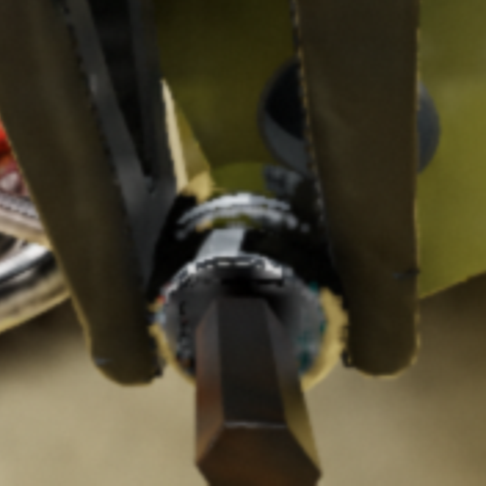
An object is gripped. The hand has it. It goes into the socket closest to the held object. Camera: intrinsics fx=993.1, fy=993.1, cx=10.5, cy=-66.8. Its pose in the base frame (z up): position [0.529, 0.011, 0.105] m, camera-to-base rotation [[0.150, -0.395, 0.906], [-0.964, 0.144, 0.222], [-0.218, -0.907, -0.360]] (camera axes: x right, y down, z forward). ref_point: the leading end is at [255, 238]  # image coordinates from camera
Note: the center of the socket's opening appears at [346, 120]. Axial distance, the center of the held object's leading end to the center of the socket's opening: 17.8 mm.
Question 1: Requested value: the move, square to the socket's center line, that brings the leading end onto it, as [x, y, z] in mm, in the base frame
[3.2, -10.9, 6.5]
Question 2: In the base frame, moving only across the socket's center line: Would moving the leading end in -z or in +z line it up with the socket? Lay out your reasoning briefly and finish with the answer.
Move right ≈ 9.8 mm, along [-0.06, -0.99, -0.12]
Move down in the image ≈ -8.7 mm, along [-0.43, 0.13, -0.89]
z: 9.8 × -0.12 + -8.7 × -0.89 = 6.6 mm
Final answer: +z
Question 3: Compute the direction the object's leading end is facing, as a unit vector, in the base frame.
[0.91, -0.02, -0.42]
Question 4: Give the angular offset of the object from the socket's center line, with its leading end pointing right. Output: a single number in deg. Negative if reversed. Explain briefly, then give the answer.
Leading end at [255, 238]
30 mm back along its center line: [253, 367]
If it were straight, that would be at [260, 360]
The difference has a component of 7.0 px left
At about 16.29 px/mm, that's 7.0 / 16.29 = 0.4 mm
Its back end leans asin(0.4 / 30) = 1° that way, so its leading end points right
Final answer: +1
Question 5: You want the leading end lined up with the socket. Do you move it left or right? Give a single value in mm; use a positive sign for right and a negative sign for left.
+9.8
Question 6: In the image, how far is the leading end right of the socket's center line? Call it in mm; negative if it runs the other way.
-9.8
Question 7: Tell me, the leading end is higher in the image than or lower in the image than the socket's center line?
lower
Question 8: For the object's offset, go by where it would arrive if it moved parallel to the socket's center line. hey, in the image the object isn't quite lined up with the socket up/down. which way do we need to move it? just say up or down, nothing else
up
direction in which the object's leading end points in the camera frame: [0.24, 0.02, 0.97]
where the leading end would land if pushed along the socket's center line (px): [254, 196]
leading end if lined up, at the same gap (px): [366, 148]
